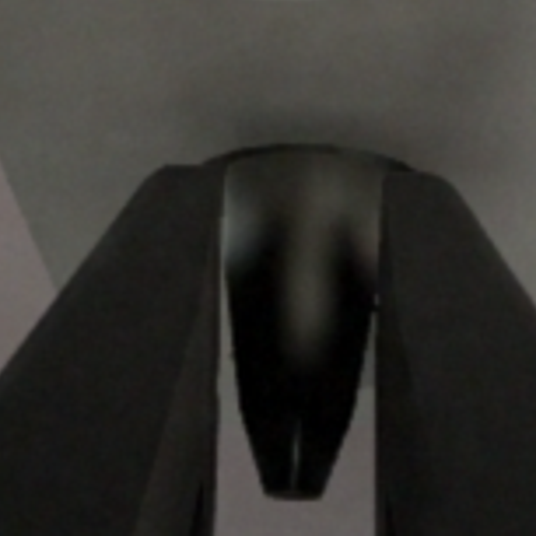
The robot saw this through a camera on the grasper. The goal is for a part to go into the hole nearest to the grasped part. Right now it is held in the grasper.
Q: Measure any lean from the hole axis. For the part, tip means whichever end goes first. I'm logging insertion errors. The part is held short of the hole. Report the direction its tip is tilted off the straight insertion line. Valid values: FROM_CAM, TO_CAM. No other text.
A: TO_CAM
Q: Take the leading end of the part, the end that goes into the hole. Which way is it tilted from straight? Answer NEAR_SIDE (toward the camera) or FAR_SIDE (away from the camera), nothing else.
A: NEAR_SIDE
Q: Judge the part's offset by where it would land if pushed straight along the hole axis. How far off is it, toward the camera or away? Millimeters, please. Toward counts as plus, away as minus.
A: +5.2 mm
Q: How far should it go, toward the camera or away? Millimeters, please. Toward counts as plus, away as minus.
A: -5.2 mm
